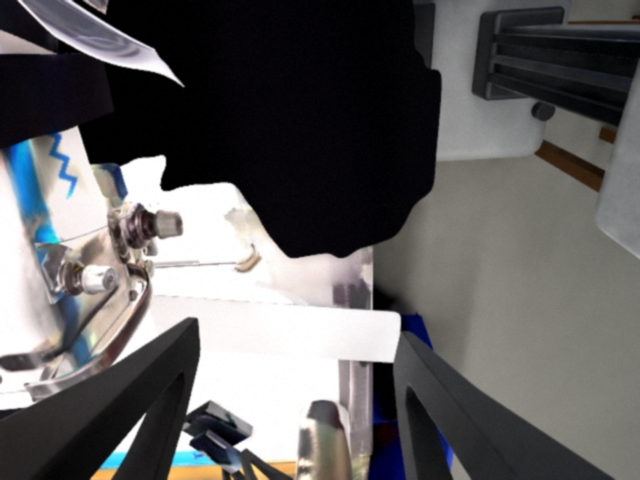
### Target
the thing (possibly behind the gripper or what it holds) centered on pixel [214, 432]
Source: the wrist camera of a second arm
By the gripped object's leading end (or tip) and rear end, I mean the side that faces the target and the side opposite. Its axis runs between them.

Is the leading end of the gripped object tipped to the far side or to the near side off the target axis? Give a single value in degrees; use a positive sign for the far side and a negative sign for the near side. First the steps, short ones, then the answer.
If it were straight, the gripped object would be seen about 57° from end-on
It's seen about 54° from end-on
Its rear end leans 57 - 54 = 3° to the near side, so its leading end points to the far side
Answer: +3
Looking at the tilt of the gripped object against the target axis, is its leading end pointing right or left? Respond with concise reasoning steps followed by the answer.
Leading end at (220, 449)
10 mm back along its center line: (218, 456)
If it were straight, that would be at (219, 456)
The difference has a component of 0.6 px left
At about 0.79 px/mm, that's 0.6 / 0.79 = 0.8 mm
Its rear end leans asin(0.8 / 10) = 5° that way, so its leading end points right
Answer: Right
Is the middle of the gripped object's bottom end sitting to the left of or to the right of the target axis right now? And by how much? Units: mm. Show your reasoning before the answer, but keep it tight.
Leading end at (220, 449), target at (214, 432)
Gap along the axis ≈ 16.7 mm
Pushed straight on, it lands at (223, 437)
Its miss has a component of 10.1 px right
Scale that way ≈ 0.76 px/mm
Offset = 10.1 / 0.76 = 13.3 mm
Answer: 13.3 mm right
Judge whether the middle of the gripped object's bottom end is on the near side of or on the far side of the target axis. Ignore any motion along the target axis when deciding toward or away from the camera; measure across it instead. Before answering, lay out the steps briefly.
Leading end at (220, 449), target at (214, 432)
Gap along the axis ≈ 16.7 mm
Pushed straight on, it lands at (223, 437)
Its miss has a component of 3.5 px to the far side
Scale that way ≈ 0.48 px/mm
Offset = 3.5 / 0.48 = 7.3 mm
Answer: Far side
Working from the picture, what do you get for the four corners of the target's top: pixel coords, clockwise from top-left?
(177, 428), (205, 407), (251, 436), (222, 454)
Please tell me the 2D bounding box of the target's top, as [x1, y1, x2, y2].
[177, 407, 251, 454]
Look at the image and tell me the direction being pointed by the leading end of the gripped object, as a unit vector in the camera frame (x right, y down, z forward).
[0.06, -0.41, 0.91]
